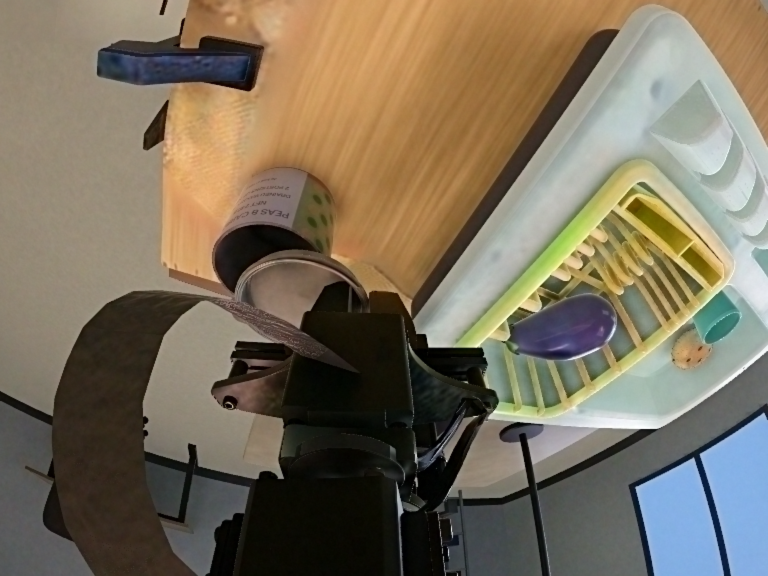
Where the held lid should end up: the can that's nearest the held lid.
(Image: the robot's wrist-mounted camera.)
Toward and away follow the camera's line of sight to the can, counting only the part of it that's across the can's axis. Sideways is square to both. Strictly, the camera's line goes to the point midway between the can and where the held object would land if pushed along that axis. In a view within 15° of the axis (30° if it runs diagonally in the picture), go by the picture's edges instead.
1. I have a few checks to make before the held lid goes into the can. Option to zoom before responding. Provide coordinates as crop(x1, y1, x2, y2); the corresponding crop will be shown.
crop(120, 50, 440, 370)
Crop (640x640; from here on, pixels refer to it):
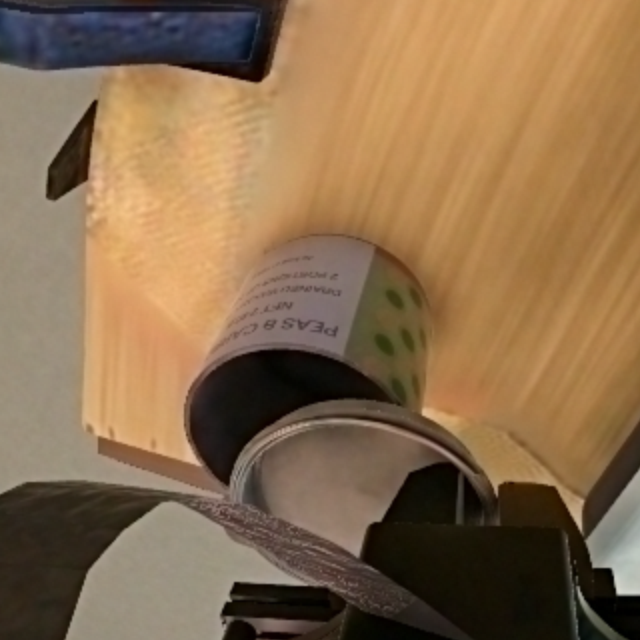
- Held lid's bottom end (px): [366, 491]
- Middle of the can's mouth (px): [297, 442]
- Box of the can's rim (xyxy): [188, 349, 409, 517]
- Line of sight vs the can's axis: 45°
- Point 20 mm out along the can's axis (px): [281, 499]
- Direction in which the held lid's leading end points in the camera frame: [-0.02, -0.70, 0.71]
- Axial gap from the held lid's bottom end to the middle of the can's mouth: 14.6 mm
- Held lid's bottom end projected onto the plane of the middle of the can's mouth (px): [374, 450]
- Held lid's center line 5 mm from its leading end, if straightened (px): [364, 506]
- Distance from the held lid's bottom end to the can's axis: 20.3 mm
